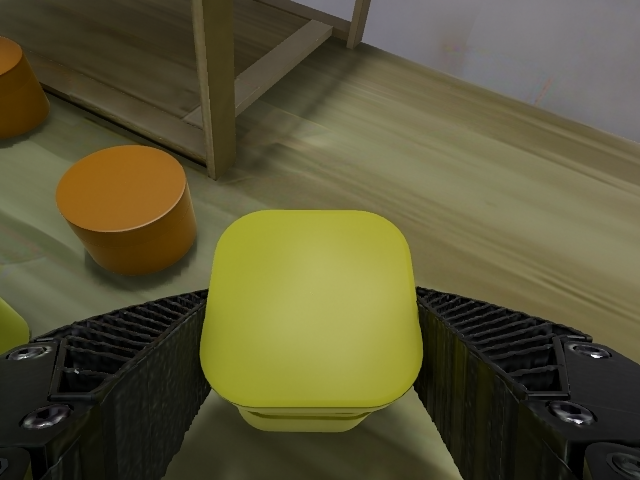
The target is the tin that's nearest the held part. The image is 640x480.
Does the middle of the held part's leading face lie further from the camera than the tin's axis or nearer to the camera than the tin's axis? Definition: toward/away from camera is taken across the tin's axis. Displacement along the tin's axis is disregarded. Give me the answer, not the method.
nearer
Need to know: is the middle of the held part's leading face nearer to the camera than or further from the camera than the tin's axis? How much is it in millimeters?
nearer, 5 mm
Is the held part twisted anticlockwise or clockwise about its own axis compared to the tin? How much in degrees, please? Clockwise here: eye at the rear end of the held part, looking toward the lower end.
clockwise, 0.2°
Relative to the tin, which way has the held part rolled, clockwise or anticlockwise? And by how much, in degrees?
clockwise, 0.2°
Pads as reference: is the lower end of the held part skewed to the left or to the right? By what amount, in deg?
0.0°
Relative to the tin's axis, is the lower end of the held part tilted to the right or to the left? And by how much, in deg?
right, 4.5°
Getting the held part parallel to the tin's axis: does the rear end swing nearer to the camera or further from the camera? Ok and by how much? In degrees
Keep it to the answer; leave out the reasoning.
further, 7.1°
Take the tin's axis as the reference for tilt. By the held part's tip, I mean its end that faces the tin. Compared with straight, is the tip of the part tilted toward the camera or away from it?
The tip is tilted 7.1° away from the camera.
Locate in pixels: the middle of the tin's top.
[311, 332]
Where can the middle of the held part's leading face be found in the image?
[312, 308]
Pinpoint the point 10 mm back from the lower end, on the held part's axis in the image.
[312, 295]
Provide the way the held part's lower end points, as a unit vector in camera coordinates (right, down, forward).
[-0.01, 0.50, 0.86]
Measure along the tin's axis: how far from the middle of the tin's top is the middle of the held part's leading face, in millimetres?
28 mm
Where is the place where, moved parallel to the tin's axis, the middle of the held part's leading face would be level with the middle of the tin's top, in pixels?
[304, 344]
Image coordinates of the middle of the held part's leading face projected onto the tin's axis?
[321, 296]
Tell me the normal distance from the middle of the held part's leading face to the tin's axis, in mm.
5 mm
